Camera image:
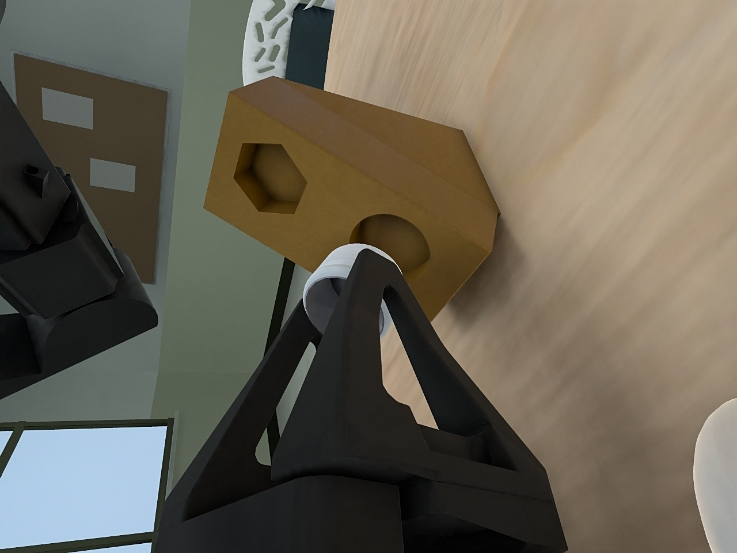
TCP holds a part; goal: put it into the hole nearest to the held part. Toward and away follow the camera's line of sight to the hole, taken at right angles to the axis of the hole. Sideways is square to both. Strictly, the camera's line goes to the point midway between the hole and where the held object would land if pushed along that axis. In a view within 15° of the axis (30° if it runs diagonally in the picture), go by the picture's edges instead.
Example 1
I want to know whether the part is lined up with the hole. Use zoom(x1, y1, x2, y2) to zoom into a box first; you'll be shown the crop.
zoom(270, 150, 470, 350)
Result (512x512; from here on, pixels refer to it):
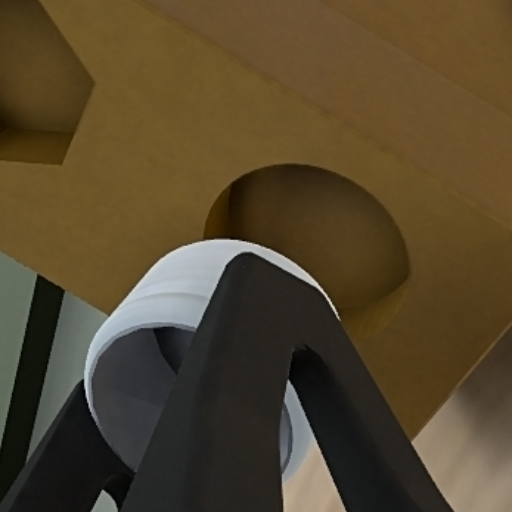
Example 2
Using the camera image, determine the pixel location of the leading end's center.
[244, 331]
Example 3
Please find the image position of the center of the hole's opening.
[303, 260]
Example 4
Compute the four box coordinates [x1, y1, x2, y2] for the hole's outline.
[203, 164, 409, 348]
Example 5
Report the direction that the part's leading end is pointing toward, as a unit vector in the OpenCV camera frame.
[0.34, -0.51, 0.79]
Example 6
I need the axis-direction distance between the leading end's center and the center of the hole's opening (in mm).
23.6 mm
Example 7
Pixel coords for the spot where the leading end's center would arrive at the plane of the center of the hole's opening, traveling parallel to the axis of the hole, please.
[289, 252]
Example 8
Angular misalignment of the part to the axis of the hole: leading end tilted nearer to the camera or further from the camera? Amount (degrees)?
Further, 1 degree
